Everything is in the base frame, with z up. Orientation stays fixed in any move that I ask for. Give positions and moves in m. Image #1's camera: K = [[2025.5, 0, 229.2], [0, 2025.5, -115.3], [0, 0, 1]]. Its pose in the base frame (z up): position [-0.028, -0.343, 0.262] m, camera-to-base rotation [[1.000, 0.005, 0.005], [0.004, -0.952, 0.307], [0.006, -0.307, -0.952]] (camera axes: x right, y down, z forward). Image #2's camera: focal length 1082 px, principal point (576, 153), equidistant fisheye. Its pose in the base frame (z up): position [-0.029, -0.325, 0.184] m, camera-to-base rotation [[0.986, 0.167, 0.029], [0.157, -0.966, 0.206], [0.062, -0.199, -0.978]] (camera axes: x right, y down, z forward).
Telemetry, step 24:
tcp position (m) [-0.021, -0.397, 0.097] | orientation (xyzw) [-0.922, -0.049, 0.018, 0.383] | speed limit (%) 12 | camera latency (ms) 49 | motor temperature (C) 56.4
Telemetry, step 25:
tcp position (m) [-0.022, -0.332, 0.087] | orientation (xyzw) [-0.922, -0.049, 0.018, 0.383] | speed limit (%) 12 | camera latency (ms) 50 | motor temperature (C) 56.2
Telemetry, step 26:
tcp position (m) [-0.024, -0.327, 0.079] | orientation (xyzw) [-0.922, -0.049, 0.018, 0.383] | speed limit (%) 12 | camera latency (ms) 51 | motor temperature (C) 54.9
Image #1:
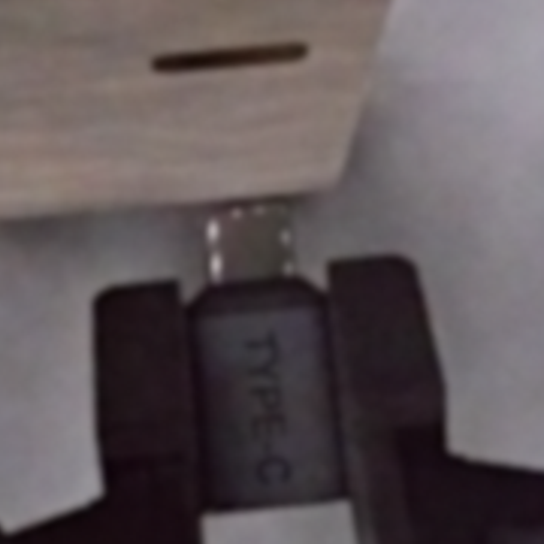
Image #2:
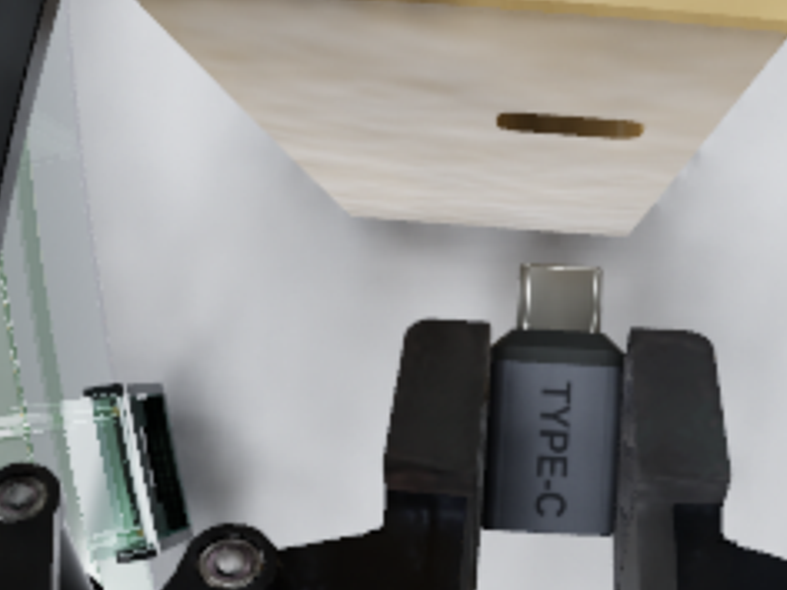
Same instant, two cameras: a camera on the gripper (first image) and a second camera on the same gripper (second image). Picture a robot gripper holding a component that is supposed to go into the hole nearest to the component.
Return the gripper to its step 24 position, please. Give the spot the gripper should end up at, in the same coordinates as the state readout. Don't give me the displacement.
[-0.021, -0.397, 0.097]
